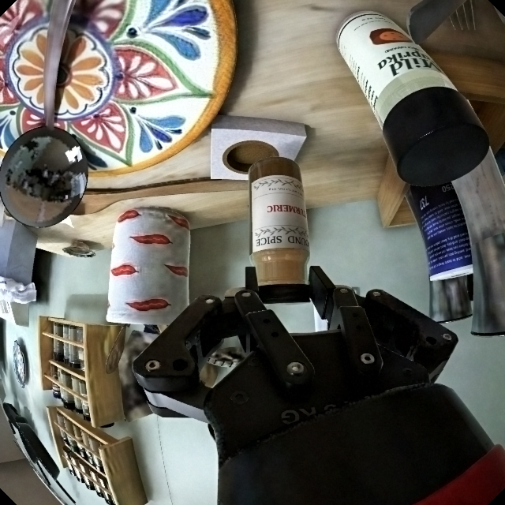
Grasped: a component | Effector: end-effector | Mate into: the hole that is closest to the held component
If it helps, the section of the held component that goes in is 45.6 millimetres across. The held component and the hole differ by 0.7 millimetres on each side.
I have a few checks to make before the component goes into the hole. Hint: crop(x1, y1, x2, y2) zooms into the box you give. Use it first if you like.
crop(100, 0, 410, 310)
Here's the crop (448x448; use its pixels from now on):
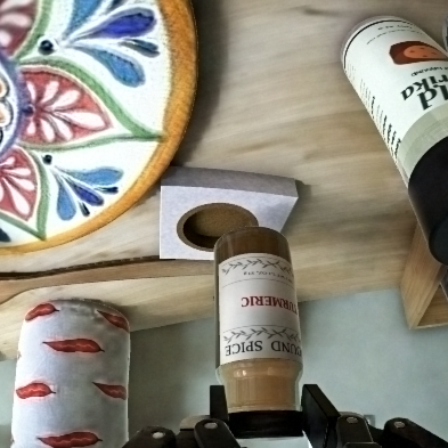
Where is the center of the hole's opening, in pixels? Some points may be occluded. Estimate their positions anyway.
[217, 229]
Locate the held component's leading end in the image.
[251, 246]
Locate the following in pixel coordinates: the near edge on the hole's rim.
[214, 207]
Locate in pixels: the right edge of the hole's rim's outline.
[252, 227]
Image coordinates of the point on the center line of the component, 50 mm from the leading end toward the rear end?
[256, 323]
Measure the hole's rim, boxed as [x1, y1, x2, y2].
[183, 207, 252, 248]
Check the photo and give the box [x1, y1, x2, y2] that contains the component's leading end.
[214, 224, 288, 265]
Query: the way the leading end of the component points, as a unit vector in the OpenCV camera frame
[-0.02, -0.97, 0.26]
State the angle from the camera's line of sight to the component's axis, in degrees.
56°
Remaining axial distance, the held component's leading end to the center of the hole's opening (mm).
27.3 mm
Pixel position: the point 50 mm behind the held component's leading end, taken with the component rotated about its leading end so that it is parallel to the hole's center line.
[258, 323]
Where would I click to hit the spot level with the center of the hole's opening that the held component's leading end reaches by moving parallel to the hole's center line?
[248, 212]
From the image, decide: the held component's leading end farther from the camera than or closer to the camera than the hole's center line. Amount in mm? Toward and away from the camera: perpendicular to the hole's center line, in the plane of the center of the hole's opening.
Closer, 15.9 mm
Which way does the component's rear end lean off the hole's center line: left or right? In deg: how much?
Left, 1°
